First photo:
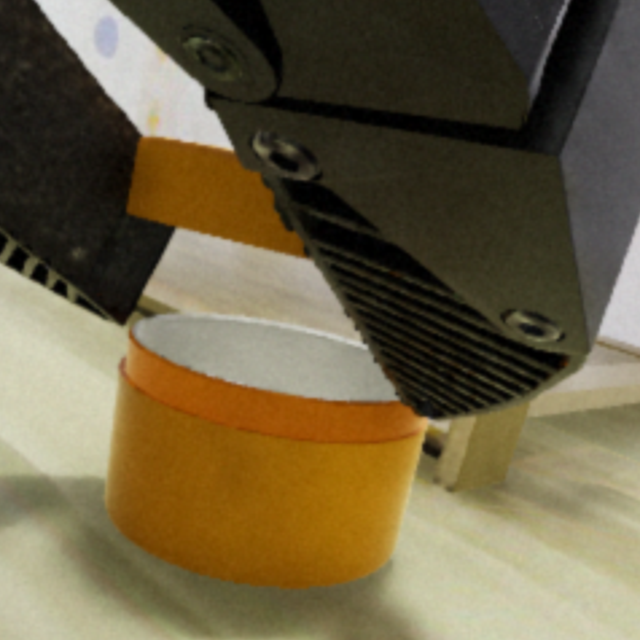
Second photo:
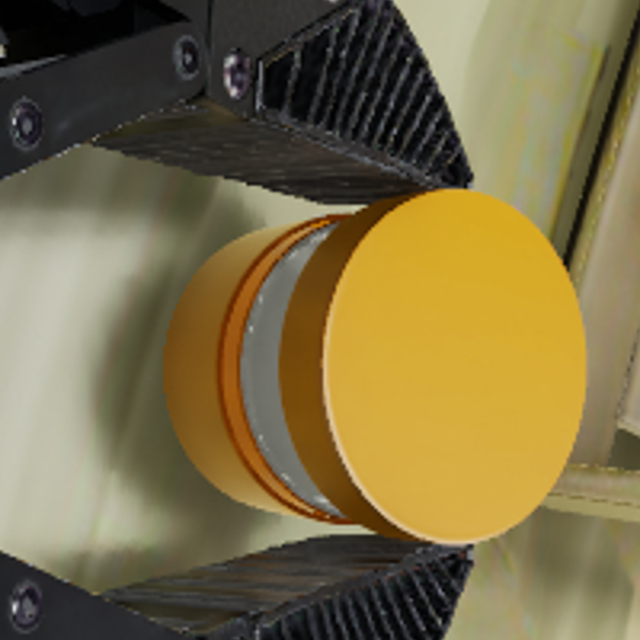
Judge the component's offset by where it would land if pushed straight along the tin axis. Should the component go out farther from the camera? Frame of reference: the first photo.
Yes

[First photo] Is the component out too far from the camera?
No

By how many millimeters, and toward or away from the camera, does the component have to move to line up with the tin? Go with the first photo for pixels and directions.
1.8 mm away from the camera.

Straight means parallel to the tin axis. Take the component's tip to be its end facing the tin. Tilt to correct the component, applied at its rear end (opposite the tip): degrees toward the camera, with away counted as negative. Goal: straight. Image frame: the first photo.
5°

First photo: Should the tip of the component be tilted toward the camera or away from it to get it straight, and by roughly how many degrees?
Away from the camera, 5°

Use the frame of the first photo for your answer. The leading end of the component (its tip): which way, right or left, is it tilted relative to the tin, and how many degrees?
Left, 2°

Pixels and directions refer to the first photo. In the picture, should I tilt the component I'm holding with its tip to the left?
No

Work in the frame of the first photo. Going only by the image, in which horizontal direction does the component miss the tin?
Leftward
